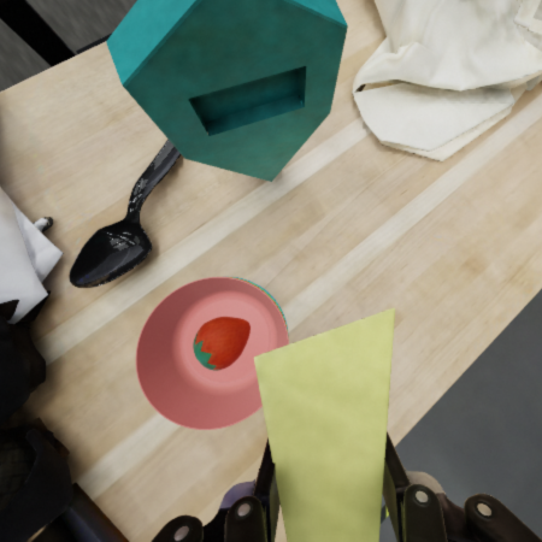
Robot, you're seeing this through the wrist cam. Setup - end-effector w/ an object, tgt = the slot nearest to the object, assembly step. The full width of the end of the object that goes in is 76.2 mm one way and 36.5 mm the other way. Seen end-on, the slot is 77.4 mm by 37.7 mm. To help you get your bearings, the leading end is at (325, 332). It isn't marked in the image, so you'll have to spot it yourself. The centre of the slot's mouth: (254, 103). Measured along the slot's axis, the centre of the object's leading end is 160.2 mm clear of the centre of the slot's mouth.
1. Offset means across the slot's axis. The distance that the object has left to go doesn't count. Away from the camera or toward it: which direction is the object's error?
Toward the camera.

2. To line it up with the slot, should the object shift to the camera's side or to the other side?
the other side

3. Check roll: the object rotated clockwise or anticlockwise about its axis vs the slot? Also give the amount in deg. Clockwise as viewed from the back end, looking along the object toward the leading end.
2° anticlockwise

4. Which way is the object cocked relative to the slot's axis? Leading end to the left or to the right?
Right

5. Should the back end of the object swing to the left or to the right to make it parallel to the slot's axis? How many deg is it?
4° right

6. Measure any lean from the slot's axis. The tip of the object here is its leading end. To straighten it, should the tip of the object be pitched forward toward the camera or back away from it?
The tip should be pitched forward toward the camera.

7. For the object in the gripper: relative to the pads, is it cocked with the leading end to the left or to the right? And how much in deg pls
15° left
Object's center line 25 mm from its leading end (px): (340, 378)
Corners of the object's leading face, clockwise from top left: (252, 356), (394, 307), (380, 314), (268, 353)
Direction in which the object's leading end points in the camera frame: [-0.32, -0.89, 0.32]
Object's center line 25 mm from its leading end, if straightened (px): (343, 374)
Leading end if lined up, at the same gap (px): (344, 318)
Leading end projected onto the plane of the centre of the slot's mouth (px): (227, 92)
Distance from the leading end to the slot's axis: 22 mm
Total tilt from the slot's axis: 14°
